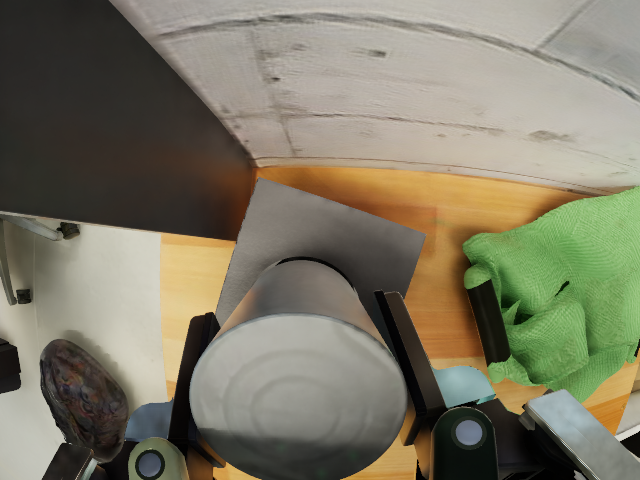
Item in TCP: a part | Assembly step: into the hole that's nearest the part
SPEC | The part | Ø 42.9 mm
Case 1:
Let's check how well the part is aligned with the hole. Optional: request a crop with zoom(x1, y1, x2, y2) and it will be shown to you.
zoom(180, 170, 470, 460)
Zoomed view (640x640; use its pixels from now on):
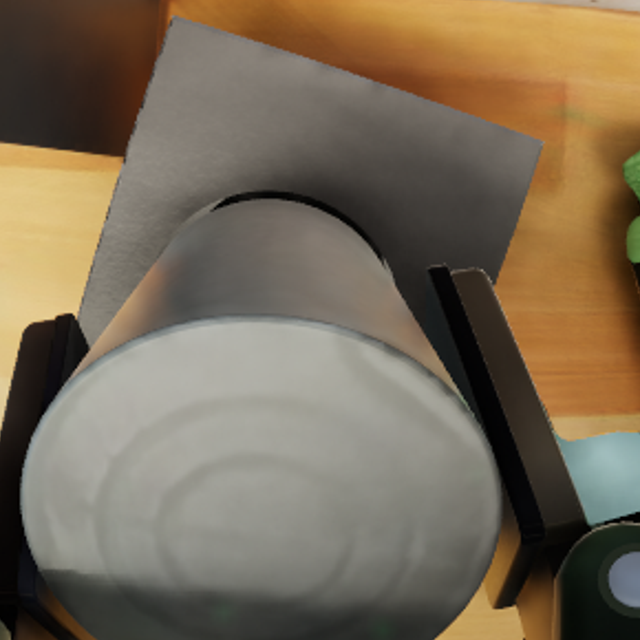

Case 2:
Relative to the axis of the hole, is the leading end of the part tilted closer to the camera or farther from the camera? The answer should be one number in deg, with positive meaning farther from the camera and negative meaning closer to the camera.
-2.2

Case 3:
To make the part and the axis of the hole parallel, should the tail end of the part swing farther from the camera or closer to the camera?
closer
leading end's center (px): (269, 324)
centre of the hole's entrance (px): (269, 319)
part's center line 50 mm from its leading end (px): (262, 480)
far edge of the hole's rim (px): (229, 429)
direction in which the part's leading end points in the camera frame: [-0.04, -0.08, 1.00]
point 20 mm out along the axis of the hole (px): (257, 353)
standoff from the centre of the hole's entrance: 3.5 mm
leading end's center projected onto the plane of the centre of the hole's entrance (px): (270, 319)
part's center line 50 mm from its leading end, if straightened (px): (222, 449)
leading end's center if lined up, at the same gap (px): (267, 325)
